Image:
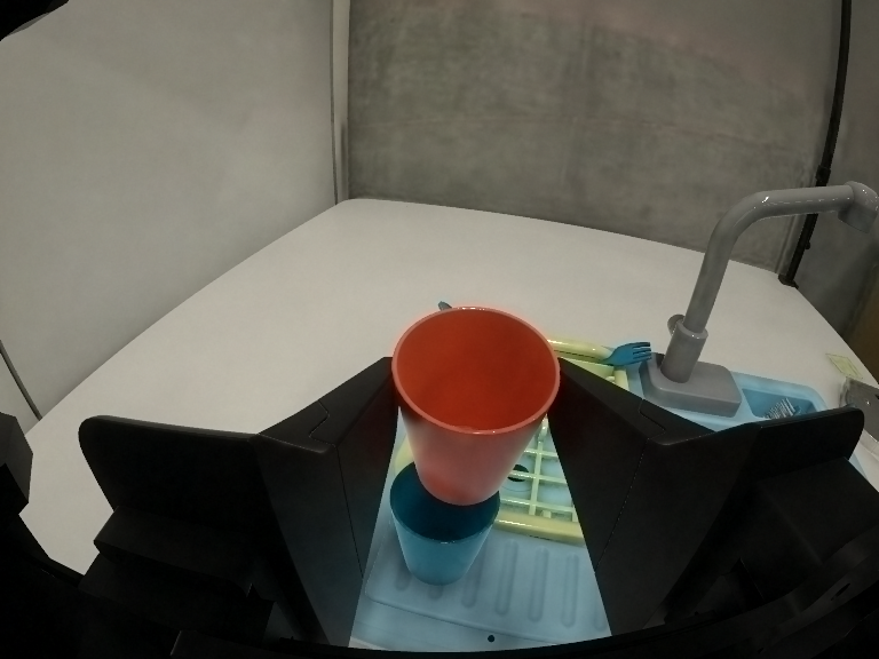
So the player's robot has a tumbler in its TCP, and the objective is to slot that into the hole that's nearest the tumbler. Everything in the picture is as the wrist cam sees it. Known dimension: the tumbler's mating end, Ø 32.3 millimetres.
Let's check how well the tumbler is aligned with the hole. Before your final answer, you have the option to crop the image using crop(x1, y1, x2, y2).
crop(300, 270, 680, 650)
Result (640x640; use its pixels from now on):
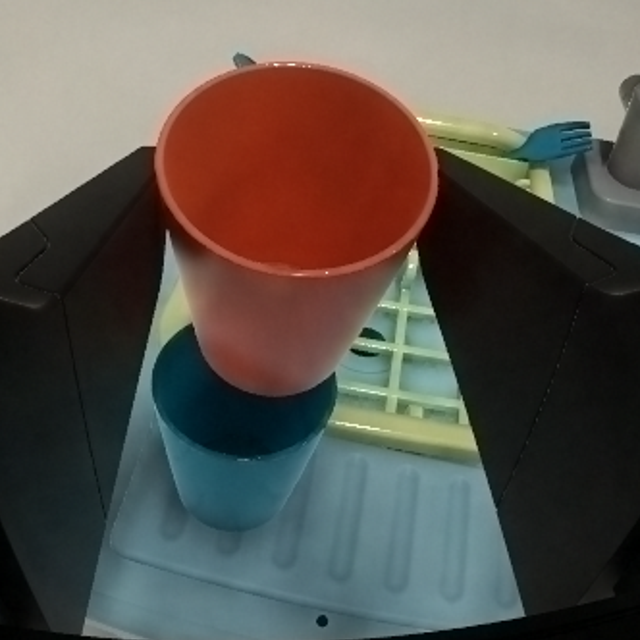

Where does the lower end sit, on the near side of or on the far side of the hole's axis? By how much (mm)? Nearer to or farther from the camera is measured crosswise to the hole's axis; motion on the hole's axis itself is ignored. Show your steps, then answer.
Lower end at (273, 328), hole at (244, 380)
Gap along the axis ≈ 17.6 mm
Pushed straight in, it lands at (266, 376)
Its miss has a component of 6.0 px to the far side
Scale that way ≈ 3.67 px/mm
Offset = 6.0 / 3.67 = 1.6 mm
Answer: 1.6 mm to the far side

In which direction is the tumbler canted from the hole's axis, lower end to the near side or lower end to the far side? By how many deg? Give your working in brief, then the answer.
Lower end at (273, 328)
50 mm back along its center line: (297, 168)
If it were straight, that would be at (298, 125)
The difference has a component of 37.7 px to the near side
At about 3.91 px/mm, that's 37.7 / 3.91 = 9.6 mm
Its tail end leans asin(9.6 / 50) = 11° that way, so its lower end points to the far side
Answer: 11° to the far side

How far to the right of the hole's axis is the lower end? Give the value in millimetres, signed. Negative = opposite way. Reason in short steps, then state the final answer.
Lower end at (273, 328), hole at (244, 380)
Gap along the axis ≈ 17.6 mm
Pushed straight in, it lands at (266, 376)
Its miss has a component of 21.0 px right
Scale that way ≈ 4.57 px/mm
Offset = 21.0 / 4.57 = 4.6 mm
Answer: 4.6

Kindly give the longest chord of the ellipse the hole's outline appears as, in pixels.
175

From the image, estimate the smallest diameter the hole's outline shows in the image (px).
140

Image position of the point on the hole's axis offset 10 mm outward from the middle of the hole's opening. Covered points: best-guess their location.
(247, 353)
